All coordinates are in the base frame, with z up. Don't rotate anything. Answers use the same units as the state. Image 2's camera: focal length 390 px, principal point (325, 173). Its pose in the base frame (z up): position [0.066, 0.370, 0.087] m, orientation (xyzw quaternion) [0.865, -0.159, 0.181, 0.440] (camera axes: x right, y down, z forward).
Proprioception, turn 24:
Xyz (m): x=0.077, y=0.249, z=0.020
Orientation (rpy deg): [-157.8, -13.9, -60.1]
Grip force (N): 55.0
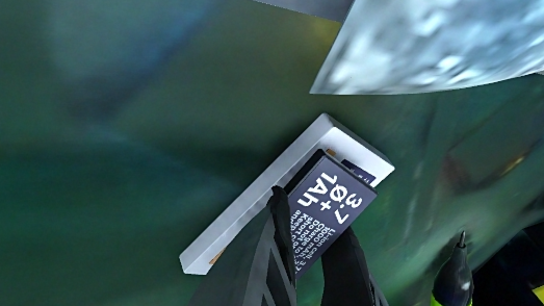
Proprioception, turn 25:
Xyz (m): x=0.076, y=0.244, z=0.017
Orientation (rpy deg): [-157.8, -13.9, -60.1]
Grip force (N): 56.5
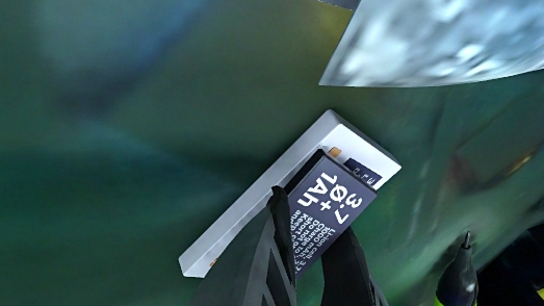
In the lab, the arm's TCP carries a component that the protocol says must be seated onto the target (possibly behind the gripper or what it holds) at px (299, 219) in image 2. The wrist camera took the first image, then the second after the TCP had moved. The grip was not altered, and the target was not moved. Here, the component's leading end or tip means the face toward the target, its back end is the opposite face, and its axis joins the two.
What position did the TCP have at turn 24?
x=0.077, y=0.249, z=0.020
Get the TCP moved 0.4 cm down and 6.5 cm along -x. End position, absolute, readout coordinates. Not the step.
x=0.011, y=0.244, z=0.013
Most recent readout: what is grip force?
56.5 N
